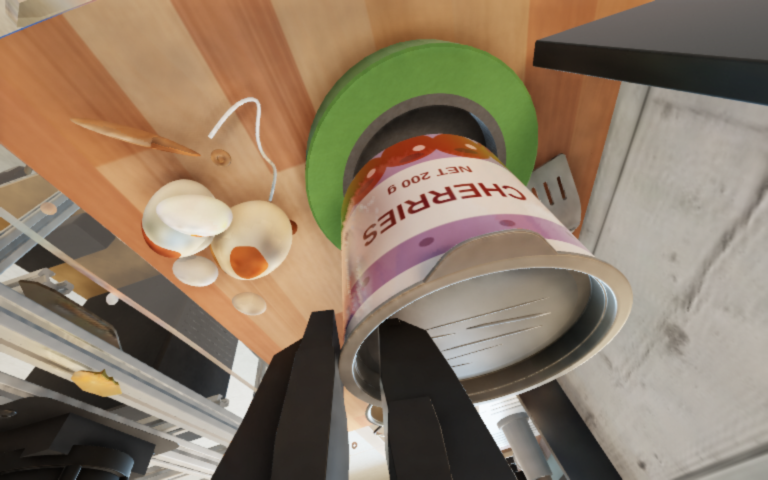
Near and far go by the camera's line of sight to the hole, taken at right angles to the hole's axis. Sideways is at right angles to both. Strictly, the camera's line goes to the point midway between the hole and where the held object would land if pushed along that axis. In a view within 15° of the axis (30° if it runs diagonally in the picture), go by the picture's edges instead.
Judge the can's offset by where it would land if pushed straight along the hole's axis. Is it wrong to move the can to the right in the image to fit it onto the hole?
No

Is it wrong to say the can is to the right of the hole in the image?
Yes

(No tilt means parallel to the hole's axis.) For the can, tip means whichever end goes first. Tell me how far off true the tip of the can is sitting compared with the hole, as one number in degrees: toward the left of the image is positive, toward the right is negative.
-4°

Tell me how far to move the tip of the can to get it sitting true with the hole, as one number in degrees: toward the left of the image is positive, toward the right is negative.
4°
